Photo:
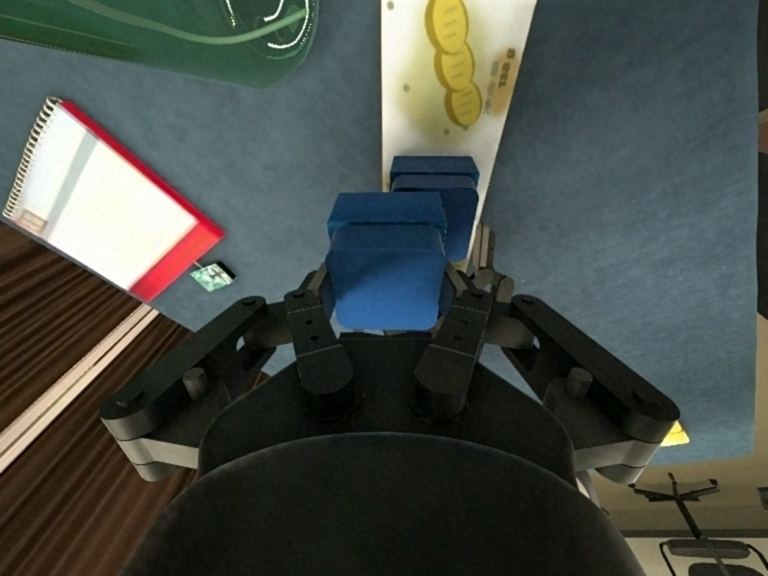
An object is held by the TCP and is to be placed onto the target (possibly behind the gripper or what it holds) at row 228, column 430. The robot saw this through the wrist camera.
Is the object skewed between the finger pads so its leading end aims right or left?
Right

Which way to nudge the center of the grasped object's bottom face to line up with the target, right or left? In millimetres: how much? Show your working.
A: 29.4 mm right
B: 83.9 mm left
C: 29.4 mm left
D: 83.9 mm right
Leading end at [388, 236], target at [430, 228]
Gap along the axis ≈ 10.8 mm
Pushed straight on, it lands at [390, 228]
Its miss has a component of 40.6 px left
Scale that way ≈ 1.38 px/mm
Offset = 40.6 / 1.38 = 29.4 mm
Answer: A

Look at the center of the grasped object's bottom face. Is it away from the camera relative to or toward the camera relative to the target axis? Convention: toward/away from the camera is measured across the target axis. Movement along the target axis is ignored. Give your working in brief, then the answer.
Leading end at [388, 236], target at [430, 228]
Gap along the axis ≈ 10.8 mm
Pushed straight on, it lands at [390, 228]
Its miss has a component of 2.5 px away from the camera
Scale that way ≈ 1.23 px/mm
Offset = 2.5 / 1.23 = 2.0 mm
Answer: Away

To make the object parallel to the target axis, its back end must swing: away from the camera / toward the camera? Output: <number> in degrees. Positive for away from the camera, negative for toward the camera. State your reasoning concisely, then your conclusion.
Leading end at [388, 236]
50 mm back along its center line: [386, 283]
If it were straight, that would be at [380, 282]
The difference has a component of 0.8 px away from the camera
At about 1.34 px/mm, that's 0.8 / 1.34 = 0.6 mm
Its back end leans asin(0.6 / 50) = 1° that way, so its leading end points toward the camera
Answer: -1

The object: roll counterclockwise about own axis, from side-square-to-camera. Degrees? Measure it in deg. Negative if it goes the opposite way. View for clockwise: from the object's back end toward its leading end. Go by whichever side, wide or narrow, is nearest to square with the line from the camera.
+3
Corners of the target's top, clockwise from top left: [389, 186], [482, 187], [466, 263], [390, 260]
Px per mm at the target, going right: 1.4
